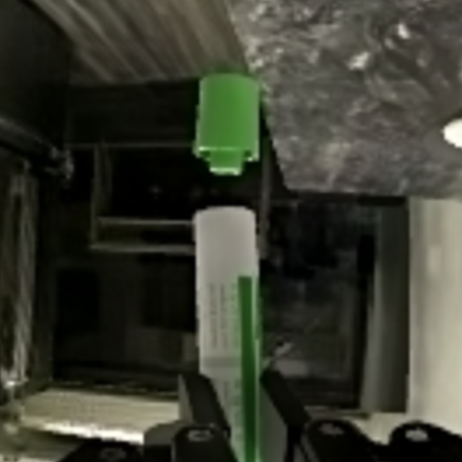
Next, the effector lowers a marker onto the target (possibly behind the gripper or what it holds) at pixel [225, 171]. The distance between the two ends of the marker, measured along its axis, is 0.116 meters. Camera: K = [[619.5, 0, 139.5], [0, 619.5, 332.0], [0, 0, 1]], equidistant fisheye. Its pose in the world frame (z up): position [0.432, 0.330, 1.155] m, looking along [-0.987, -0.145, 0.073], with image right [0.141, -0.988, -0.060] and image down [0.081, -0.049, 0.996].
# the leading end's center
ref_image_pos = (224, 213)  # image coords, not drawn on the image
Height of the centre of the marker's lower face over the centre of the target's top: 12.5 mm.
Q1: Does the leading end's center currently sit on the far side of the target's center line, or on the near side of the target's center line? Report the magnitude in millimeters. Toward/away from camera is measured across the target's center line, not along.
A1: Unclear from this view: probably between 7 mm to the near side and 15 mm to the far side. A closer look or another angle would help.
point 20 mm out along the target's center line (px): (222, 240)
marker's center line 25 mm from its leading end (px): (228, 302)
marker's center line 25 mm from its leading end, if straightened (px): (219, 302)

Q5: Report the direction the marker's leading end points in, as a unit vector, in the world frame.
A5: [-0.14, 0.07, -0.99]

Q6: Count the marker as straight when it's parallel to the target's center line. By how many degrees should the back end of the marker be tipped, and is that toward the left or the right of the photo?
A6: 5.9°, toward the left.

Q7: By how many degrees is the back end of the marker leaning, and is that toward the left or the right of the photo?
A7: 5.9°, toward the right.
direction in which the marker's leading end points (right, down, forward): [-0.03, -1.00, 0.06]

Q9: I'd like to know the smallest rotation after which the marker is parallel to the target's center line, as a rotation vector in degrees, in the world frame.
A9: [-4, -8, 0]
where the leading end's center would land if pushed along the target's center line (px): (226, 170)
